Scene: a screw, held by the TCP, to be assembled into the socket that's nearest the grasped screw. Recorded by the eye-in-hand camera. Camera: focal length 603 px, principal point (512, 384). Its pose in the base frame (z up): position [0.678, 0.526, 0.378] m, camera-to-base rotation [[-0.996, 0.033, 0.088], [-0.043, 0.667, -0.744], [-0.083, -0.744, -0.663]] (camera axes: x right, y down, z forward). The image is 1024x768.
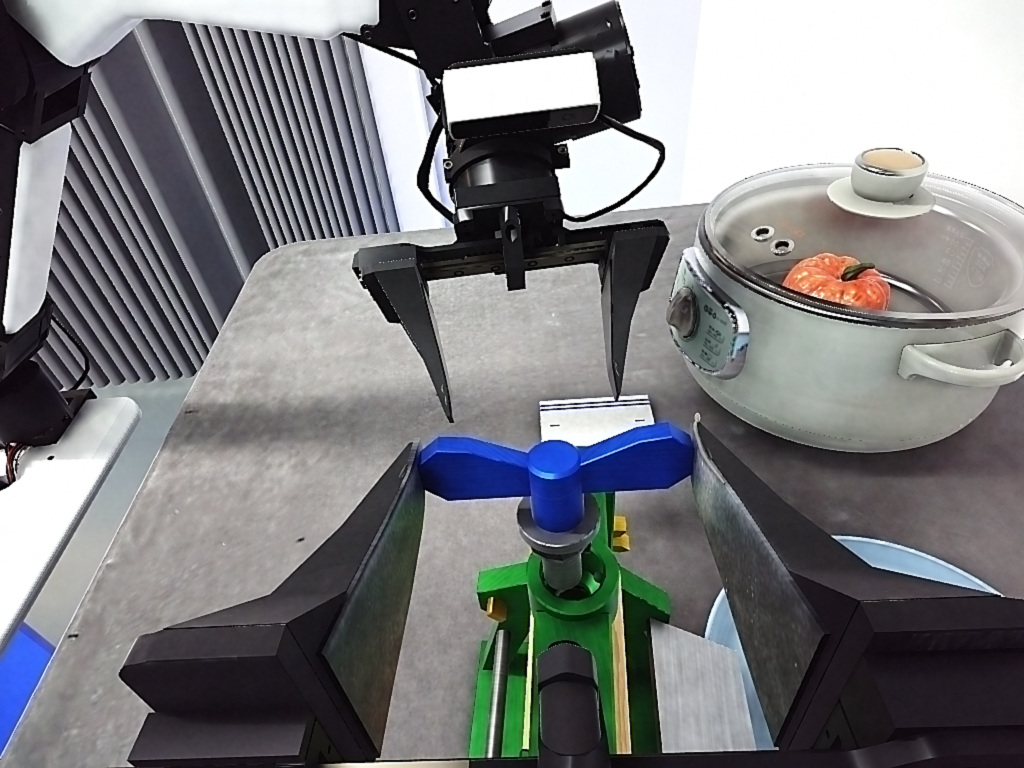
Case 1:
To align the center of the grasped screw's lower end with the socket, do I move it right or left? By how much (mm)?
Right, 3.0 mm

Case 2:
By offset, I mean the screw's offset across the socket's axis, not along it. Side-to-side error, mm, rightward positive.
-3.0 mm

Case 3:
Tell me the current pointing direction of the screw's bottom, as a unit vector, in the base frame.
[-0.02, 0.09, -1.00]

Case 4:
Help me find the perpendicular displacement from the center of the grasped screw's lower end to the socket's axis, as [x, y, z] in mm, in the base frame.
[-3.0, -3.1, 0.0]

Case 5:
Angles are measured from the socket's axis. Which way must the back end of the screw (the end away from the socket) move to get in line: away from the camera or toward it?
Toward it

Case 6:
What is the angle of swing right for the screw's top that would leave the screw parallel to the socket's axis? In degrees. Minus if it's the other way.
1

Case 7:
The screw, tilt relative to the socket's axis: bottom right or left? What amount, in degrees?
Right, 1°

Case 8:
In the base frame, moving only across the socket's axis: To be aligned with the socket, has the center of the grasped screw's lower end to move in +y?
No

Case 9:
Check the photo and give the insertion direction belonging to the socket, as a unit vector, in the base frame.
[0.00, 0.00, -1.00]

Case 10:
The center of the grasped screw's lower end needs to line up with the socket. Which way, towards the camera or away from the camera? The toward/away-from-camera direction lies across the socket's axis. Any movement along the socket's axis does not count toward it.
Away

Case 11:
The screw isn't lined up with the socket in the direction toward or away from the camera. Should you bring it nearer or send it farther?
Farther

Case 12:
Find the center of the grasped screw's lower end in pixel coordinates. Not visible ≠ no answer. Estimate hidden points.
(563, 576)

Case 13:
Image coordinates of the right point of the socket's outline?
(603, 569)

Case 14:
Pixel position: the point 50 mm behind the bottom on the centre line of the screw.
(554, 462)

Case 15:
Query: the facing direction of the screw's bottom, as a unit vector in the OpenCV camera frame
[0.10, 0.80, 0.59]

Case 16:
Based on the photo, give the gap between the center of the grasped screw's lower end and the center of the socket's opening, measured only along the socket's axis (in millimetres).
1.3 mm

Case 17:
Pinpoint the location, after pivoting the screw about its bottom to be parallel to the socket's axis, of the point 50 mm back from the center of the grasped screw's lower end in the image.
(557, 474)

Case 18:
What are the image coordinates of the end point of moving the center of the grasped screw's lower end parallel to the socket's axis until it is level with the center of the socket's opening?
(563, 578)

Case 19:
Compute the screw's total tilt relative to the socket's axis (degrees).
5°
